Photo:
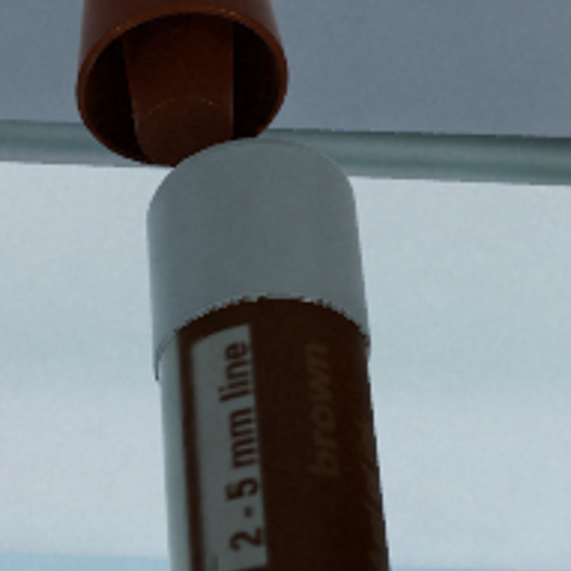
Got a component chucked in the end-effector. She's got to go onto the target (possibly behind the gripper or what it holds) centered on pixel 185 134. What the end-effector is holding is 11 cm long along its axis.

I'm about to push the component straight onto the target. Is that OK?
Not yet. Swing the component's back end 4 deg to the near side, pivoting on its leading end. Move the component 5 mm left. Then slide it straight on.
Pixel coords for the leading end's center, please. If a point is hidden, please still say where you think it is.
(249, 203)
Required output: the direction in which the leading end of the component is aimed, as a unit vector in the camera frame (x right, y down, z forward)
[0.02, -0.88, 0.48]
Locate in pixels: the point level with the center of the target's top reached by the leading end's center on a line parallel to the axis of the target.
(242, 141)
